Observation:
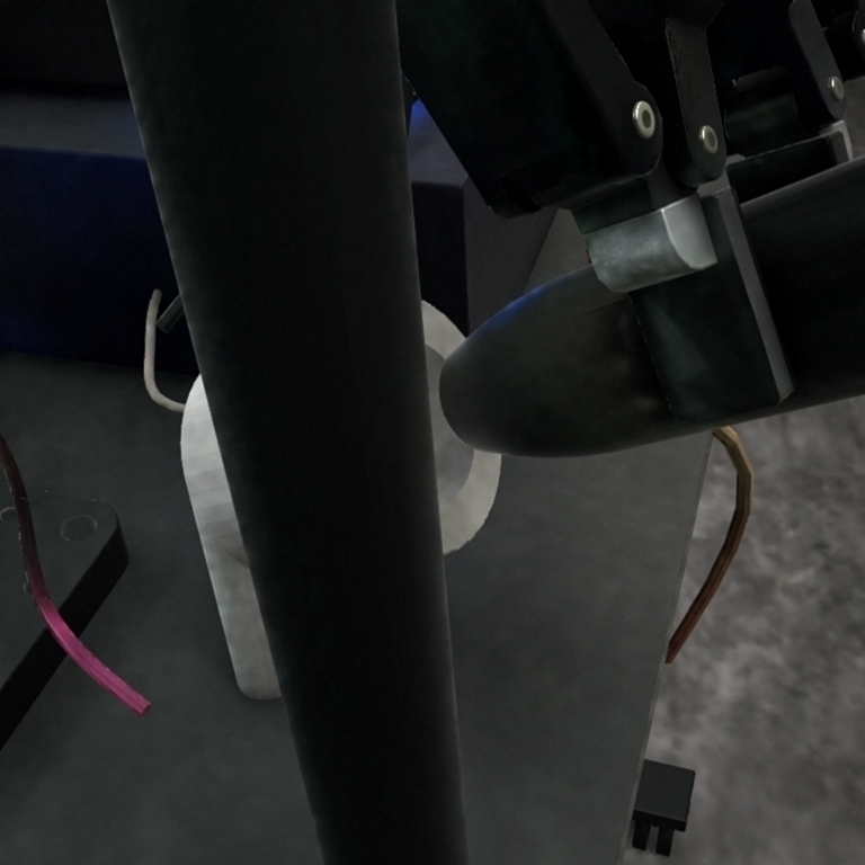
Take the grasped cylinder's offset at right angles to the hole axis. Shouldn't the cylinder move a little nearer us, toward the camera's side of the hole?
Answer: Yes
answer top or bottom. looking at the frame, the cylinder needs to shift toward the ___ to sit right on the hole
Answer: bottom
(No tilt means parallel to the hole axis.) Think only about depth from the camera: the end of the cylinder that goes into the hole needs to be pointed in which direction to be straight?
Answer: Toward the camera
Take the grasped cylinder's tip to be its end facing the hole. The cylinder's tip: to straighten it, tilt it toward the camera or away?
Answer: Toward, by 6°.
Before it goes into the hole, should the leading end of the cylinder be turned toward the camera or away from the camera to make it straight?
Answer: toward
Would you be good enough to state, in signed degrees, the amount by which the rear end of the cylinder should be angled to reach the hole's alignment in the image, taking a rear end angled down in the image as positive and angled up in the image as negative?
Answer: +2°
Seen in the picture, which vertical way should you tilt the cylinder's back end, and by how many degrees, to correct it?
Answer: Down, 2°
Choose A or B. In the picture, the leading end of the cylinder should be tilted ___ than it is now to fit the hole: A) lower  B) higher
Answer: B
